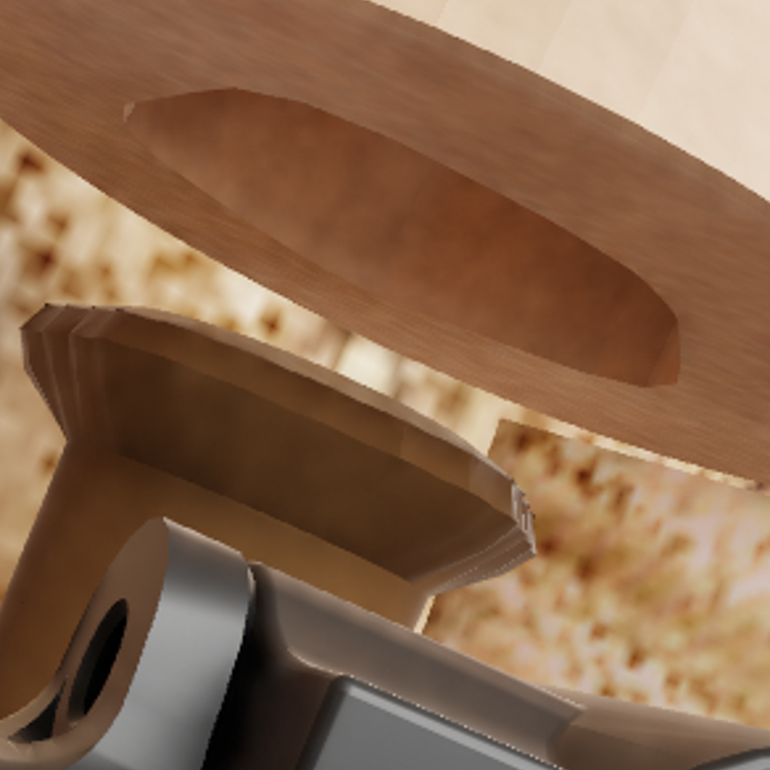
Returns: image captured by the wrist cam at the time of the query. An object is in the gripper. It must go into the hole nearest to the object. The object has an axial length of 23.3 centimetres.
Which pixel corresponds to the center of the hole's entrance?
(405, 240)
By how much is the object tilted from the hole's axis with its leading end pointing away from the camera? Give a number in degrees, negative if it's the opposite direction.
-1
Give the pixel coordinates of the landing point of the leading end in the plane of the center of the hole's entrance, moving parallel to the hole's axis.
(371, 243)
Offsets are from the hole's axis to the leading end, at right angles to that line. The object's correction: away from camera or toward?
Toward the camera.
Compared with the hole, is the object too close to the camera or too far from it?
Too far
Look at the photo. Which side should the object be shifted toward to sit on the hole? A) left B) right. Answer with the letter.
B
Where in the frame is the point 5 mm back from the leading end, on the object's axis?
(287, 422)
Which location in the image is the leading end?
(308, 373)
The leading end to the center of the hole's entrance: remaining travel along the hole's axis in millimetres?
14 mm
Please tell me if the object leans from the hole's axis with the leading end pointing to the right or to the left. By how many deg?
Left, 3 deg
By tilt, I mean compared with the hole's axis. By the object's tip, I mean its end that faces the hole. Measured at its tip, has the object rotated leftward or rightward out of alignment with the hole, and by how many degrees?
Leftward, 3°
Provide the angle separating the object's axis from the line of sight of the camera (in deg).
82 deg
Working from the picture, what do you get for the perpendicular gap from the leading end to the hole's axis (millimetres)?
8 mm
